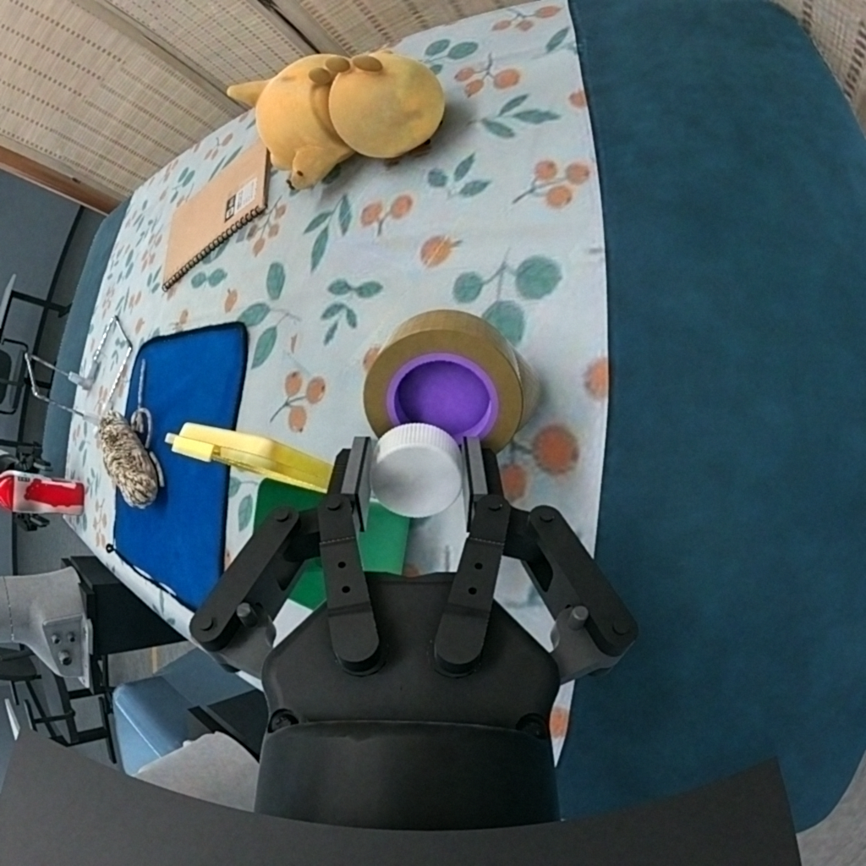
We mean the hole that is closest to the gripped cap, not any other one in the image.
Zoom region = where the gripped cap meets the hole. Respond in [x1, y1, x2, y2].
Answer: [310, 320, 590, 600]
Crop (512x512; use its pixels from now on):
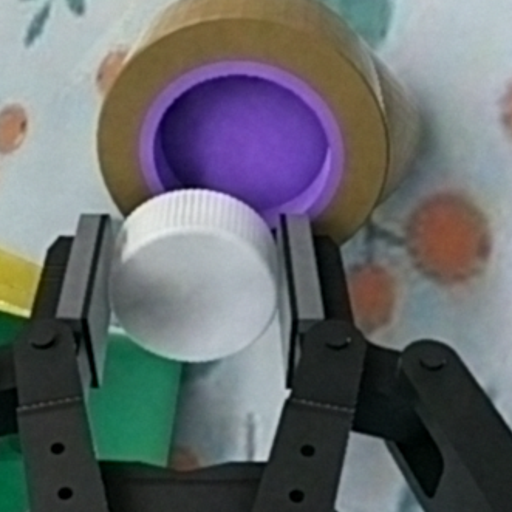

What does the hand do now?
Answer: Swing the gripped cap's rear end 6 degrees left, pivoting on its leading end. Move the gripped cap 0.0056 m right and 0.0294 m toward the camera. Then guide it straight in.
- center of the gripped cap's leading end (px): [195, 259]
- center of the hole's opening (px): [240, 157]
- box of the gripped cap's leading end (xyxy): [114, 189, 277, 321]
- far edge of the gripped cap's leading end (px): [183, 321]
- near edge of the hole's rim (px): [258, 76]
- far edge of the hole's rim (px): [224, 230]
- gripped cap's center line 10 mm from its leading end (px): [194, 283]
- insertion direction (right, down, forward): [0.10, -0.51, 0.85]
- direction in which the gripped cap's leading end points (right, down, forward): [0.00, -0.53, 0.85]
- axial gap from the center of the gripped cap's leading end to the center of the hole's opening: 0.0025 m
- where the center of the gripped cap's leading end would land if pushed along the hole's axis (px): [196, 253]
